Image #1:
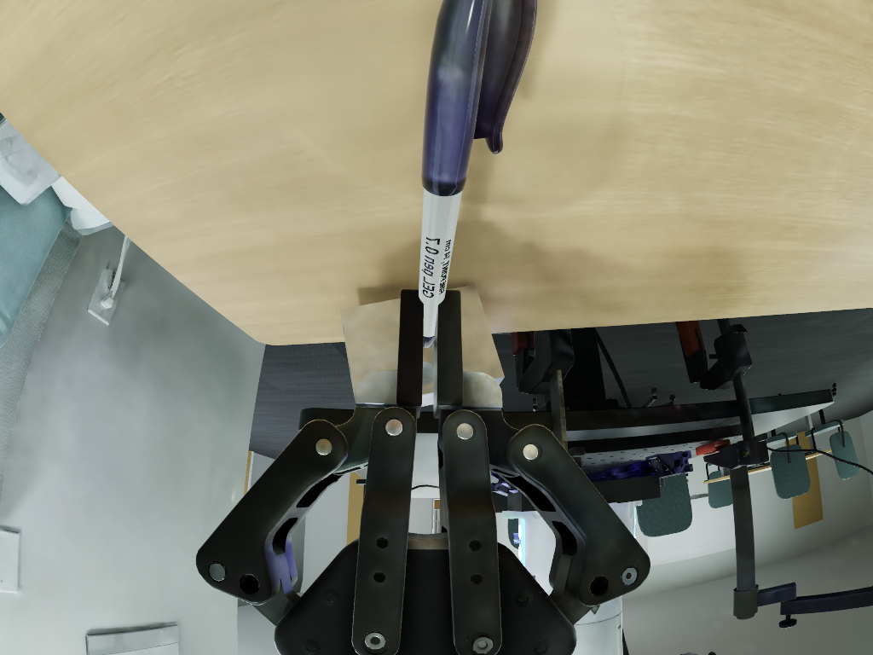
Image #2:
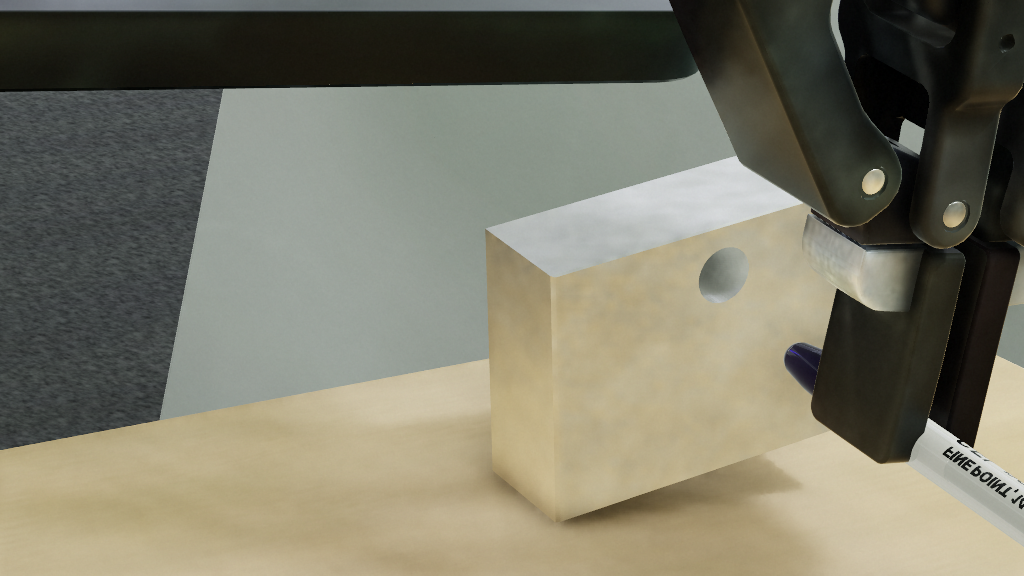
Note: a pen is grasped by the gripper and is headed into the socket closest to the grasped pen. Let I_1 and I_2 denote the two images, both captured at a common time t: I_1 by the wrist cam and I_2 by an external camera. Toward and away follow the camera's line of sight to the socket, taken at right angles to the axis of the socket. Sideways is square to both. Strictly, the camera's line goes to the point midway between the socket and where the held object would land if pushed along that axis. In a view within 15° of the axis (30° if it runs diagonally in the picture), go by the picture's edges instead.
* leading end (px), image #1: (426, 342)
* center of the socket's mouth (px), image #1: (423, 373)
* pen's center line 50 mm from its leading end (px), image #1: (434, 275)
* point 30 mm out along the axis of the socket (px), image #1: (425, 348)
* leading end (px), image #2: (793, 354)
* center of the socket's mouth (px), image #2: (723, 275)
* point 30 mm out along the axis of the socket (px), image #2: (823, 342)
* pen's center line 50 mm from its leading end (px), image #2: (969, 479)
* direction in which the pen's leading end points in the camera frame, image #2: [-0.51, -0.39, 0.77]
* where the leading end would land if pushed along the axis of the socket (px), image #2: (716, 300)
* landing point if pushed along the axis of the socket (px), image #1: (424, 362)

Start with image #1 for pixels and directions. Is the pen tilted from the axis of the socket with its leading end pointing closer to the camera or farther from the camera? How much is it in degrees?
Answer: 0°

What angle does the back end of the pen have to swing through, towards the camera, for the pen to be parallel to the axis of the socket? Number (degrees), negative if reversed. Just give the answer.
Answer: 0

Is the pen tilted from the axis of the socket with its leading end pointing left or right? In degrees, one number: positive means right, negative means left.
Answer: -1

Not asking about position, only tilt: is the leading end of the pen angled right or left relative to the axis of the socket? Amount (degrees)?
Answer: left, 1°

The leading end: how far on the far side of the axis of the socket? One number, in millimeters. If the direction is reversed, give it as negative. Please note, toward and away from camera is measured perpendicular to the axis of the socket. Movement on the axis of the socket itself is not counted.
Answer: 4.9

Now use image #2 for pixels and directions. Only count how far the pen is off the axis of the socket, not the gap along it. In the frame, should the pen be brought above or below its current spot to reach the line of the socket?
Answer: Above

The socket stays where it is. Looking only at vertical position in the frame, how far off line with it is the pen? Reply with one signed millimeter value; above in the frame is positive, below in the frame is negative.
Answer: -4.5 mm
